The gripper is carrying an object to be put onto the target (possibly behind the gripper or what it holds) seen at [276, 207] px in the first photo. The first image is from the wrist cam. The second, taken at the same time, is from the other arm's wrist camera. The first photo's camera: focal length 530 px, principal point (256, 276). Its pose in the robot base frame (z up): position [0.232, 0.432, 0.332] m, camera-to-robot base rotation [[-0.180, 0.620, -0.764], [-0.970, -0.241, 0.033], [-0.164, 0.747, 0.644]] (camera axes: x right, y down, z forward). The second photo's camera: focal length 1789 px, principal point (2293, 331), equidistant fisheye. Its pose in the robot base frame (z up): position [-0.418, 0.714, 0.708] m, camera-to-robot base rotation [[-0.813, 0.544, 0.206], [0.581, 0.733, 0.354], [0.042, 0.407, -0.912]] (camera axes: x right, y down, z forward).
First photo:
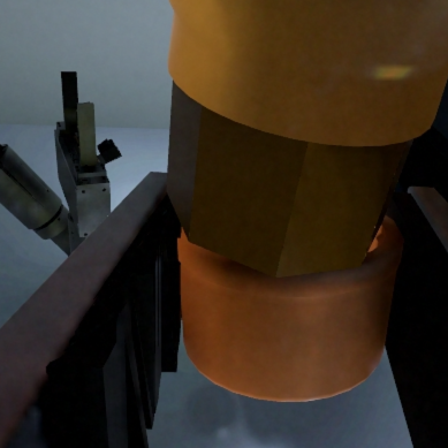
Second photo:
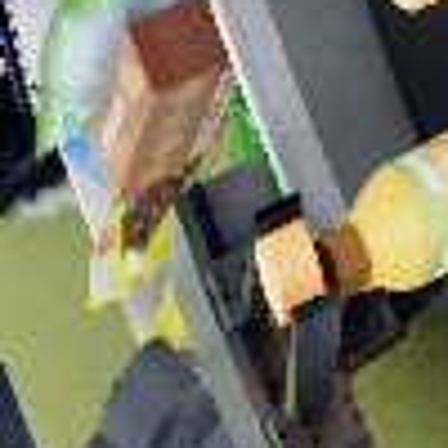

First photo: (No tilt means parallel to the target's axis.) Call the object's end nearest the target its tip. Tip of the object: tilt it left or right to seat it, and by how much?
Right by 11°
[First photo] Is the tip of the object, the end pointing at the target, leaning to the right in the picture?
No
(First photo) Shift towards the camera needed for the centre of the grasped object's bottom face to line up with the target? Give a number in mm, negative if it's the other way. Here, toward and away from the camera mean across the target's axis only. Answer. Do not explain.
7.4
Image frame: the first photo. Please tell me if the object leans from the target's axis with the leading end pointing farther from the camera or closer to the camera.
farther
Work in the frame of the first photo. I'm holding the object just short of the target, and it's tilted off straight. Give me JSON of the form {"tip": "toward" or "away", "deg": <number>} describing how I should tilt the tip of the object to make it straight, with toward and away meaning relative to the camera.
{"tip": "toward", "deg": 14}
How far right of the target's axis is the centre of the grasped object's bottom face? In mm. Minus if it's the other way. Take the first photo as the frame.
1.9
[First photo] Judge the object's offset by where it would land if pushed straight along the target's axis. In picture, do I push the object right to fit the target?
No
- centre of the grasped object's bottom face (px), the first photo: (288, 225)
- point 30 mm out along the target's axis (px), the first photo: (240, 368)
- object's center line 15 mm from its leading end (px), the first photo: (283, 320)
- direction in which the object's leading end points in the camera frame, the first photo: [0.02, -0.91, -0.42]
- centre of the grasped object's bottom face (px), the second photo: (311, 262)
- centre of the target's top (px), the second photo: (323, 271)
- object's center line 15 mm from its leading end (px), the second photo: (277, 279)
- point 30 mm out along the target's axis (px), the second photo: (264, 306)
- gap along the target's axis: 7.0 mm
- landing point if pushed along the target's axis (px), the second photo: (325, 254)
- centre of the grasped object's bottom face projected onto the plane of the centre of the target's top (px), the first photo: (299, 181)
